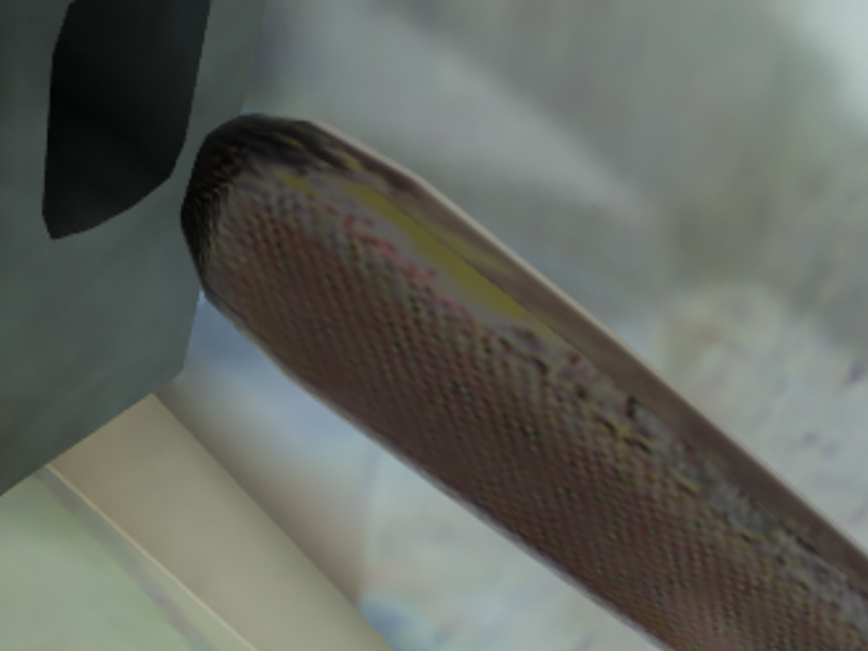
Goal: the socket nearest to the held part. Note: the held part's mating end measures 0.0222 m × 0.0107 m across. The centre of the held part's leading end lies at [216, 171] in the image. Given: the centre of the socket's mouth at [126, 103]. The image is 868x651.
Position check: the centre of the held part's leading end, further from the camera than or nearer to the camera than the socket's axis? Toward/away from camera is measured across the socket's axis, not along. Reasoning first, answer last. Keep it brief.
Leading end at [216, 171], socket at [126, 103]
Gap along the axis ≈ 5.4 mm
Pushed straight in, it lands at [150, 116]
Its miss has a component of 26.2 px further from the camera
Scale that way ≈ 6.95 px/mm
Offset = 26.2 / 6.95 = 3.8 mm
Final answer: Further

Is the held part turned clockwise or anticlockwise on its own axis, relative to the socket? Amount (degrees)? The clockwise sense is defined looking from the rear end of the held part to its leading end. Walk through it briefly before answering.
Across its leading end, its midline runs from [181, 188] to [249, 155]
Matched to the socket, that would run from [180, 191] to [250, 152]
So it's rolled about 6° clockwise
Final answer: Clockwise, 6°

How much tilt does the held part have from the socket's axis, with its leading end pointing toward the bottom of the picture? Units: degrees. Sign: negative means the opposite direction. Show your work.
Leading end at [216, 171]
50 mm back along its center line: [723, 580]
If it were straight, that would be at [718, 586]
The difference has a component of 7.5 px toward the top of the picture
At about 10.43 px/mm, that's 7.5 / 10.43 = 0.7 mm
Its rear end leans asin(0.7 / 50) = 1° that way, so its leading end points toward the bottom of the picture
Final answer: 1

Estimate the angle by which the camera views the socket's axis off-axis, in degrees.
67°

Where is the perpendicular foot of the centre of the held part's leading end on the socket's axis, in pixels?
[196, 160]
